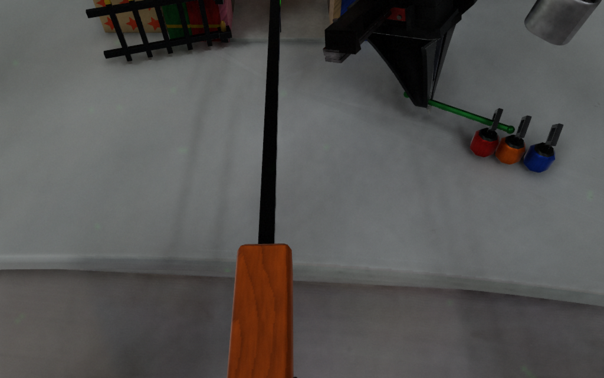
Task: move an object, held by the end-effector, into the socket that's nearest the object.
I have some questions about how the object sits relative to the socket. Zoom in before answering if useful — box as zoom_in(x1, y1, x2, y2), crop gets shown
zoom_in(450, 80, 550, 180)
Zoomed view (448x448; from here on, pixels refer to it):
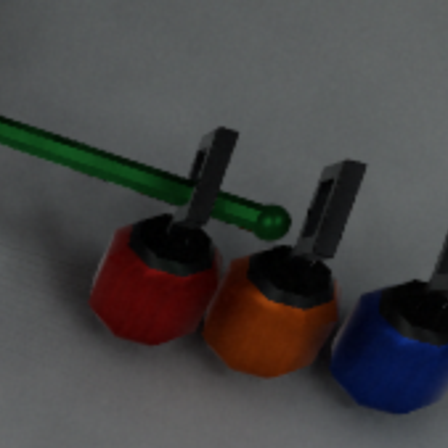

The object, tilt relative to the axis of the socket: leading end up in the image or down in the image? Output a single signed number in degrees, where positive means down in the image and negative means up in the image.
4

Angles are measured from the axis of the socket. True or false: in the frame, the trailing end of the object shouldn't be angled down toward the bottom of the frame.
False

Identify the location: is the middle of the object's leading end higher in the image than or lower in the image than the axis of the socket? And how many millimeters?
lower, 4 mm

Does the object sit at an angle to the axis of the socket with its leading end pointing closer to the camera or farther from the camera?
closer
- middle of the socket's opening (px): (318, 209)
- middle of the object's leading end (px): (289, 229)
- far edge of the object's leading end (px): (290, 229)
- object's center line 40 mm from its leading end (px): (21, 137)
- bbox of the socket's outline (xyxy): [301, 178, 335, 238]
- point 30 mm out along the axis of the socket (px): (104, 153)
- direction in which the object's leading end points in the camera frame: [0.82, 0.40, -0.41]
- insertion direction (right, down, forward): [0.93, 0.30, -0.22]
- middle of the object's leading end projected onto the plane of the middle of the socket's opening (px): (308, 234)
